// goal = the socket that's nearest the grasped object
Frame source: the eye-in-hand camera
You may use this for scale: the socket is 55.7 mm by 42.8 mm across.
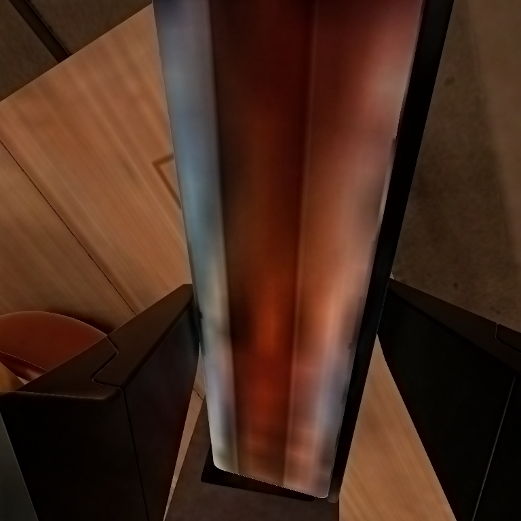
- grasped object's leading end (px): [292, 415]
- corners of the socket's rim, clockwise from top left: [232, 365], [321, 378], [315, 502], [199, 481]
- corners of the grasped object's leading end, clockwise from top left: [259, 350], [354, 370], [337, 505], [214, 470]
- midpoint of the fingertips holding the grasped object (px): [279, 300]
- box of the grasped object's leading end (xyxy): [214, 350, 354, 505]
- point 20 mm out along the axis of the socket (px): [269, 394]
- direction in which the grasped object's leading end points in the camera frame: [0.00, 0.81, 0.59]
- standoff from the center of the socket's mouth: 25.6 mm
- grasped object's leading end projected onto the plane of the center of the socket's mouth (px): [287, 453]
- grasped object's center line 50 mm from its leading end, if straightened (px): [304, 311]
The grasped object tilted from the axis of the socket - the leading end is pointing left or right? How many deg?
right, 2 degrees
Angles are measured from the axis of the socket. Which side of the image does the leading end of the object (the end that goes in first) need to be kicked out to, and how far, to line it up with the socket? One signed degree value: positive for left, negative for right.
2°
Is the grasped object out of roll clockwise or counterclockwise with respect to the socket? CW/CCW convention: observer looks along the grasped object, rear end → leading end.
clockwise
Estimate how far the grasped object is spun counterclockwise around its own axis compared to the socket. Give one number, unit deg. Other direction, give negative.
-7
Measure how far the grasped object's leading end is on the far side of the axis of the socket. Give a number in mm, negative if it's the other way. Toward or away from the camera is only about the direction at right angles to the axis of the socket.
-11.7
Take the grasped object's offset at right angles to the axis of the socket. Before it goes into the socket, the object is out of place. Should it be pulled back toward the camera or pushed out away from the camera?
Pushed out
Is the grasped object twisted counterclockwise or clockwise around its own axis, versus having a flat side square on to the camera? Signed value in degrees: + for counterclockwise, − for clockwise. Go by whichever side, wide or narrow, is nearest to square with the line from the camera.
-9
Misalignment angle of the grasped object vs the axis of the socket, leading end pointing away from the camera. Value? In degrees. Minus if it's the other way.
+1
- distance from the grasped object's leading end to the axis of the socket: 14.8 mm
